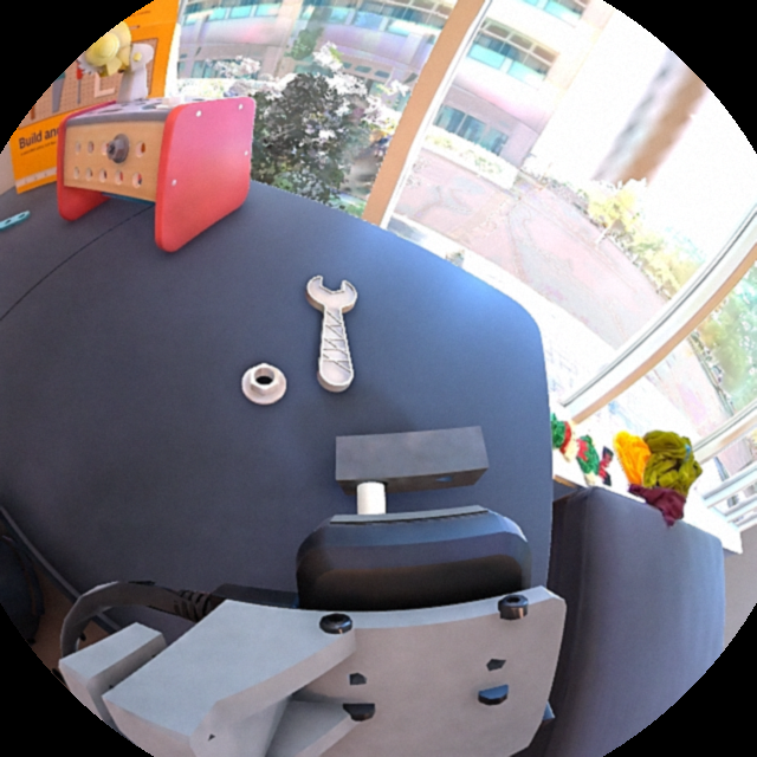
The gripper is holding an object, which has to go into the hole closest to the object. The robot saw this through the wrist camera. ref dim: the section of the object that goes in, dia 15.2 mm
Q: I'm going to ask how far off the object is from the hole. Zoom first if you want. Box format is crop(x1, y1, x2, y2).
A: crop(330, 450, 450, 570)
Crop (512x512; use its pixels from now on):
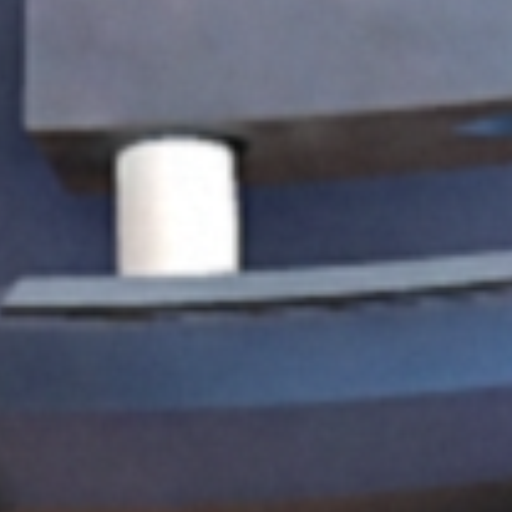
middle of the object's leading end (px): (174, 152)
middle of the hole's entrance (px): (190, 149)
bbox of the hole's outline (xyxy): [129, 133, 250, 164]
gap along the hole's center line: 1.7 mm
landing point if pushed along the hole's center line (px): (173, 140)
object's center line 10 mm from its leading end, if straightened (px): (177, 224)
